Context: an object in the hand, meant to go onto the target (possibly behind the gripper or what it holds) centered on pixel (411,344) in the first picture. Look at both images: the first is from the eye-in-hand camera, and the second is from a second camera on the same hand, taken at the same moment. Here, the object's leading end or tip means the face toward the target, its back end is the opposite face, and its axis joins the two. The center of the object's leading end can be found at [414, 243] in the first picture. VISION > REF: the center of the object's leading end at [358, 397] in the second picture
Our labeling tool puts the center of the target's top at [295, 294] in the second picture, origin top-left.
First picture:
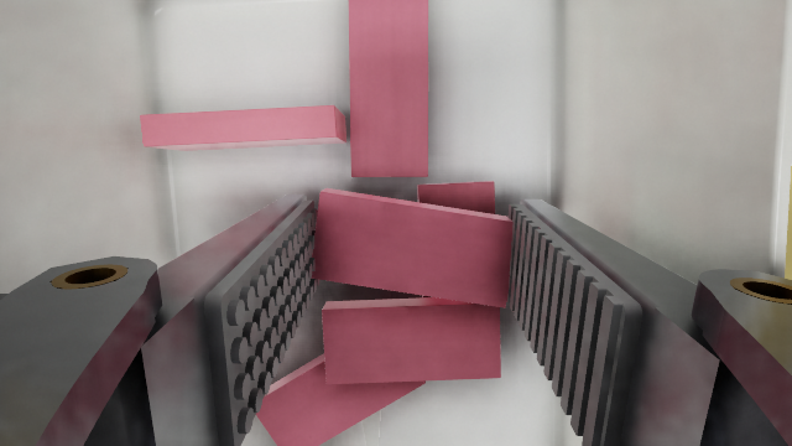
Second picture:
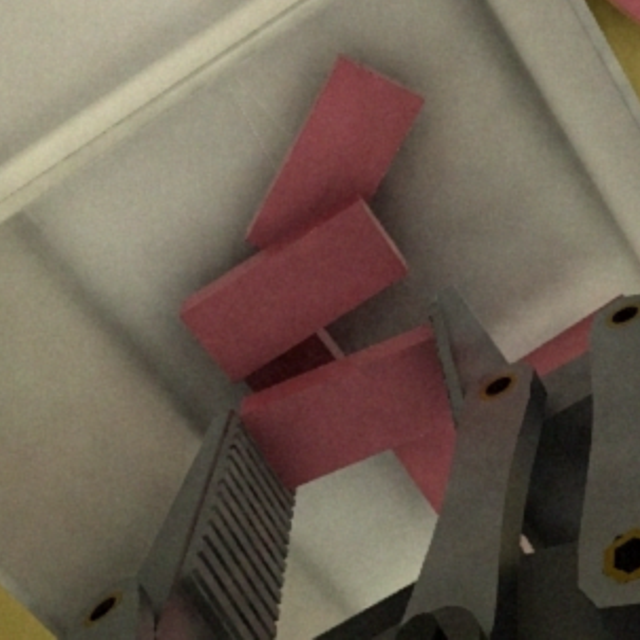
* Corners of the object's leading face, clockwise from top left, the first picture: [325, 187], [515, 217], [498, 297], [315, 268]
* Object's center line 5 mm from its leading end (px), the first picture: [414, 248]
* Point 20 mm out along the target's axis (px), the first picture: [414, 380]
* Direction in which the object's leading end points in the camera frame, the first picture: [0.01, -0.19, 0.98]
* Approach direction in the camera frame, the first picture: [0.01, -0.11, 0.99]
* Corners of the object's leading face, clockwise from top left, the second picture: [242, 397], [439, 318], [471, 396], [279, 474]
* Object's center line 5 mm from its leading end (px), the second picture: [359, 409]
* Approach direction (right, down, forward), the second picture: [-0.13, -0.26, 0.96]
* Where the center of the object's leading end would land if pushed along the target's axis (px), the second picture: [357, 387]
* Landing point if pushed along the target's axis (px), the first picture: [413, 241]

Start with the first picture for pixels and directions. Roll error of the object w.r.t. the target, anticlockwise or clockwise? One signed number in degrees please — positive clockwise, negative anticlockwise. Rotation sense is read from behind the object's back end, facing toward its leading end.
11

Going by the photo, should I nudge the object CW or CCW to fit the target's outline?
Nudge it 11° CCW.

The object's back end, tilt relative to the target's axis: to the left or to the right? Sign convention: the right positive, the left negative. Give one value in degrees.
-1

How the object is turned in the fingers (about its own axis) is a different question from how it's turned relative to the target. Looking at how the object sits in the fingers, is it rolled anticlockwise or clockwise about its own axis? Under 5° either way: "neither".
Clockwise

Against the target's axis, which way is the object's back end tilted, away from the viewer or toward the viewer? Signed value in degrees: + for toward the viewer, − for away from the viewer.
-5

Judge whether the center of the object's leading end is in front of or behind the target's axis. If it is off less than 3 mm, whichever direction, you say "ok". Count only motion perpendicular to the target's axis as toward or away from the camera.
In front

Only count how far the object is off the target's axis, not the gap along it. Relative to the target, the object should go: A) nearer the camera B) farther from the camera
B
